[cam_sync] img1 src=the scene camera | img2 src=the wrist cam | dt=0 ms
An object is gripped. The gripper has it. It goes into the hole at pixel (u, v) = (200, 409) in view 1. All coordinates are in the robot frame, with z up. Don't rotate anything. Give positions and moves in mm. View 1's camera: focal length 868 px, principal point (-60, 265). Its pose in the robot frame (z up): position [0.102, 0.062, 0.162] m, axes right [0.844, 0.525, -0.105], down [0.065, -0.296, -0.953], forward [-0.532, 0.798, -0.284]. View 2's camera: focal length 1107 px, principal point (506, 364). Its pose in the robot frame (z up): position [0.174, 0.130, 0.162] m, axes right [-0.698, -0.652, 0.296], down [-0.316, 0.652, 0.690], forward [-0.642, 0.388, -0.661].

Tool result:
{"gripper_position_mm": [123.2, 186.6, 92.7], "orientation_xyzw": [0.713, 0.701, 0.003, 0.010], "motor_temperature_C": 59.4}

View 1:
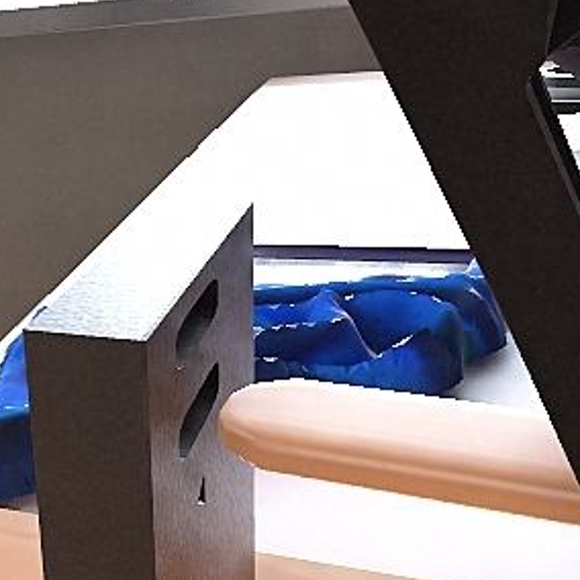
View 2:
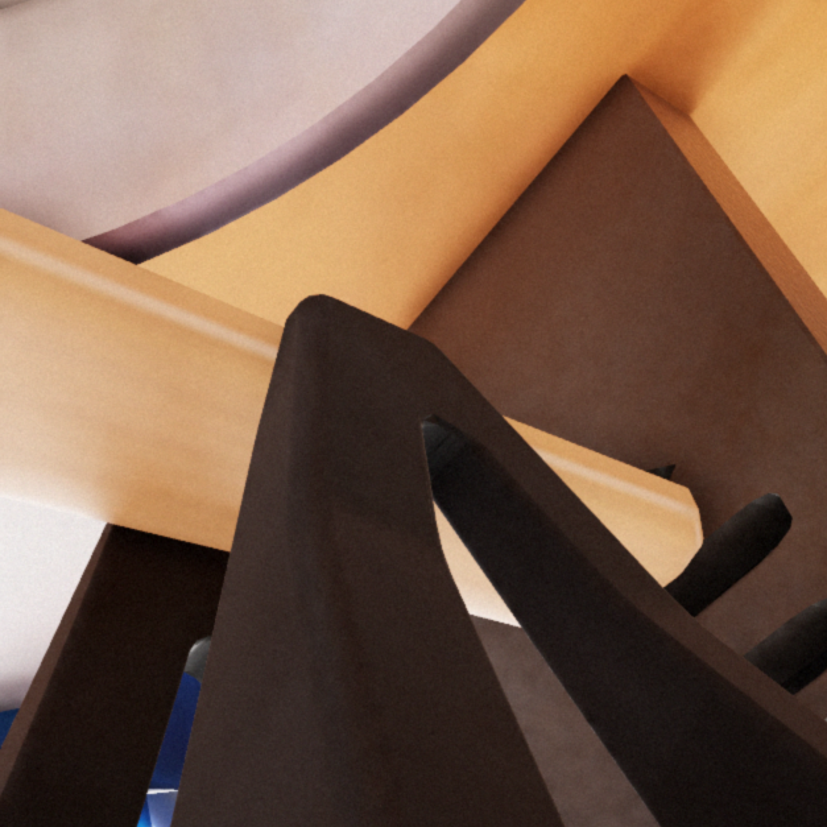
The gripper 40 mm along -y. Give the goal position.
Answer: [123.2, 146.6, 92.7]
